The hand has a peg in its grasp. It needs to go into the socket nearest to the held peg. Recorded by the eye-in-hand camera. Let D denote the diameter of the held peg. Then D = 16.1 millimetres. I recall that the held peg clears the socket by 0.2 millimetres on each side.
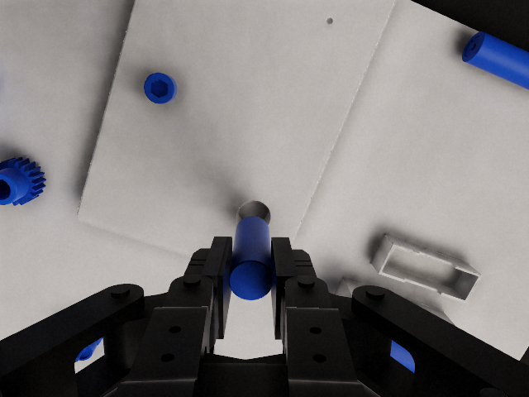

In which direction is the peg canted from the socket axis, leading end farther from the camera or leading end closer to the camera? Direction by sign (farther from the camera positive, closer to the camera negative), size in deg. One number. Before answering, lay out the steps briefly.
If it were straight, the peg would be seen about 21° from end-on
It's seen about 21° from end-on
Its rear end leans 21 - 21 = 0°
So: 0
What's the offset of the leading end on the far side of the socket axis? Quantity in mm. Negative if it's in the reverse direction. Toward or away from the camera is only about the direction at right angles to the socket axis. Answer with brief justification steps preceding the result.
Leading end at (252, 231), socket at (253, 216)
Gap along the axis ≈ 10.4 mm
Pushed straight in, it lands at (252, 224)
Its miss has a component of 7.3 px farther from the camera
Scale that way ≈ 1.89 px/mm
Offset = 7.3 / 1.89 = 3.9 mm
So: 3.9
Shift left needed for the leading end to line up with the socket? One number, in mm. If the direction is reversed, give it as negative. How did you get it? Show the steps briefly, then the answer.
Leading end at (252, 231), socket at (253, 216)
Gap along the axis ≈ 10.4 mm
Pushed straight in, it lands at (252, 224)
Its miss has a component of 1.8 px left
Scale that way ≈ 2.0 px/mm
Offset = 1.8 / 2.0 = 0.9 mm
So: -0.9
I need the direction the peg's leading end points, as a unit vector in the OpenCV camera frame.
[-0.02, -0.28, 0.96]
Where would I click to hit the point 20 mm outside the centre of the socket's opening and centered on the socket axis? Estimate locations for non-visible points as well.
(254, 231)
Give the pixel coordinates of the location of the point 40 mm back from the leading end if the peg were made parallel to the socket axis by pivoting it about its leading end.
(254, 269)
